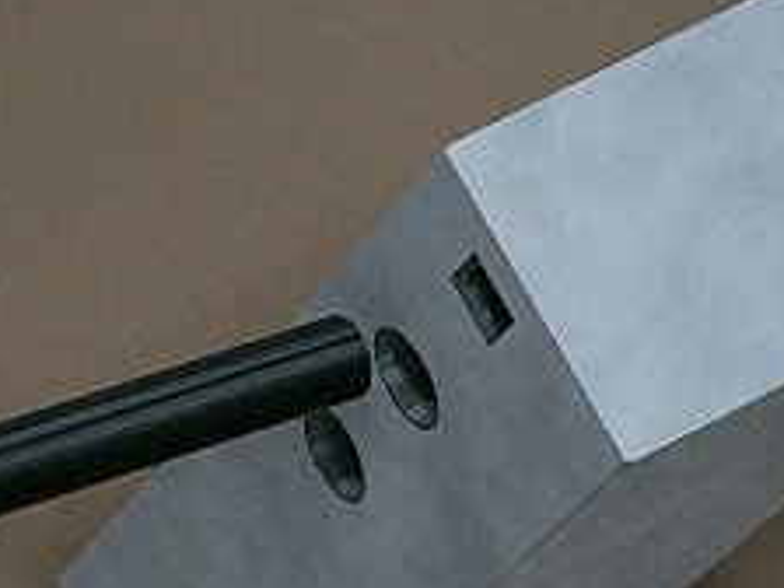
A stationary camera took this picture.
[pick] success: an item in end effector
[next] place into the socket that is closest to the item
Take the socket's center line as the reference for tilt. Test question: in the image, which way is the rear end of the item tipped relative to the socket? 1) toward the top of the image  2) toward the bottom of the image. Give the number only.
1
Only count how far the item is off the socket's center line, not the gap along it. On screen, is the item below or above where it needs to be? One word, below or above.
above
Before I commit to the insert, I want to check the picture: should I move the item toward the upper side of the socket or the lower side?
Move it toward the lower side in the picture.
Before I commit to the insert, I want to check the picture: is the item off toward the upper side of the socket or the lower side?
It's off toward the upper side in the picture.
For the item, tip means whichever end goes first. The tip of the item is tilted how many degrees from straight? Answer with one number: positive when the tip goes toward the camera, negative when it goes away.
-11.5°
